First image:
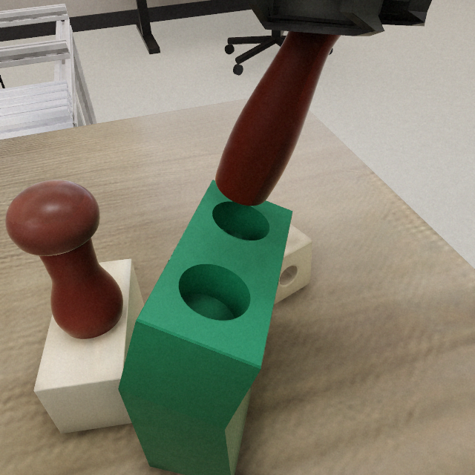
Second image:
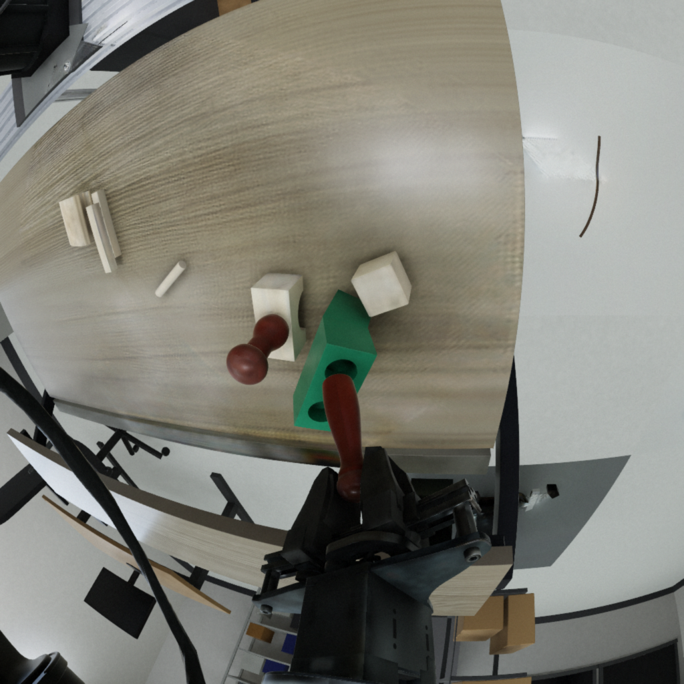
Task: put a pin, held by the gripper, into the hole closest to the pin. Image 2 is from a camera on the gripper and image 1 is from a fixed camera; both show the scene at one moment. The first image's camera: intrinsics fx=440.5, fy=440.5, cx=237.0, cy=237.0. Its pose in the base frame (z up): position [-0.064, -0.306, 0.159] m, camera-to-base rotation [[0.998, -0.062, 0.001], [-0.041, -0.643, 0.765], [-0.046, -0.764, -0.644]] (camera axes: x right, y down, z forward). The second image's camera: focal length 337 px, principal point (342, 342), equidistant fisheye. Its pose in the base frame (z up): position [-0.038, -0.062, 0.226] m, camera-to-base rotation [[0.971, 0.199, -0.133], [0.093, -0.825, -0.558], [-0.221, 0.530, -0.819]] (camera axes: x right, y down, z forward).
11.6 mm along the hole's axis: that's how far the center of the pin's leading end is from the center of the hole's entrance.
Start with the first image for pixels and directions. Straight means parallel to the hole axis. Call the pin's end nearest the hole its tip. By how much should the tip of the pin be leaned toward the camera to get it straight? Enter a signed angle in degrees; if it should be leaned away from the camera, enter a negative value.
6°

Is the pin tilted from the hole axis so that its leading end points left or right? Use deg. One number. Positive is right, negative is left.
-4
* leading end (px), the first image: (241, 187)
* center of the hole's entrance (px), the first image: (241, 220)
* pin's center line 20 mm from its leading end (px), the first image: (265, 136)
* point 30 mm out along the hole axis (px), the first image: (272, 141)
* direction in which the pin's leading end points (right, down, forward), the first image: [-0.33, 0.65, 0.68]
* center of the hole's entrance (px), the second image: (341, 372)
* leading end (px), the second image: (337, 383)
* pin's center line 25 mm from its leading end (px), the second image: (344, 418)
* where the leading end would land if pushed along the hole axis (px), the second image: (335, 370)
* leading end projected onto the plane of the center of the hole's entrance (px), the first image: (230, 215)

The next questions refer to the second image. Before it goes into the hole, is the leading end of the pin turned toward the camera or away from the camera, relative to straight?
toward

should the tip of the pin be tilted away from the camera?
yes

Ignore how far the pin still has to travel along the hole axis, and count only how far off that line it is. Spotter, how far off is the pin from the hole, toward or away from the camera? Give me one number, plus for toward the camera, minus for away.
+2.2 mm

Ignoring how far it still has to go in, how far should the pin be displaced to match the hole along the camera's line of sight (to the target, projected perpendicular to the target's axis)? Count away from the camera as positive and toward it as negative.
+2.2 mm
